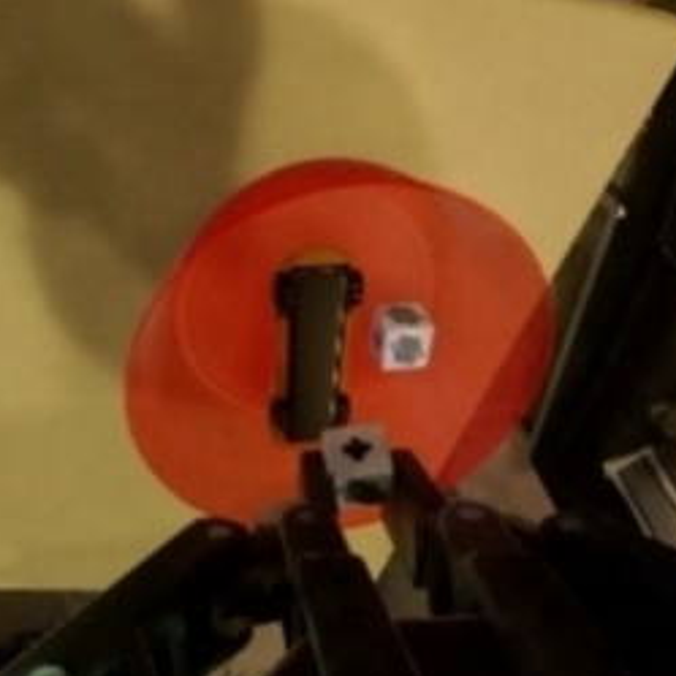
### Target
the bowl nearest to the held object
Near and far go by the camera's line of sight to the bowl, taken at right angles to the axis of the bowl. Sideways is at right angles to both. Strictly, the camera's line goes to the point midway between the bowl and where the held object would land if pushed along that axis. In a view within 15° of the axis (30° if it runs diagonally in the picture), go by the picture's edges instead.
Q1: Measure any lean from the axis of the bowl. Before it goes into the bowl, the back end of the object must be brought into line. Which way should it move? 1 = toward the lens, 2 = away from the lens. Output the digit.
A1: 1
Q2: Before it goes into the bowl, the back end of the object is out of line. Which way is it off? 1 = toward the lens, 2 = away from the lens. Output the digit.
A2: 2
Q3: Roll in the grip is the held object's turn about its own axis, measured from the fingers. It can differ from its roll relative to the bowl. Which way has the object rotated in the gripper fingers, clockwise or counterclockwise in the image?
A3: Counterclockwise
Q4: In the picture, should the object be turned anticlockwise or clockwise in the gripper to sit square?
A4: clockwise
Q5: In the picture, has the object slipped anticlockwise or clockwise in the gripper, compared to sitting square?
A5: anticlockwise
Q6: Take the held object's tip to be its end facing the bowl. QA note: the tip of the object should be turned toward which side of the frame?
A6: Left
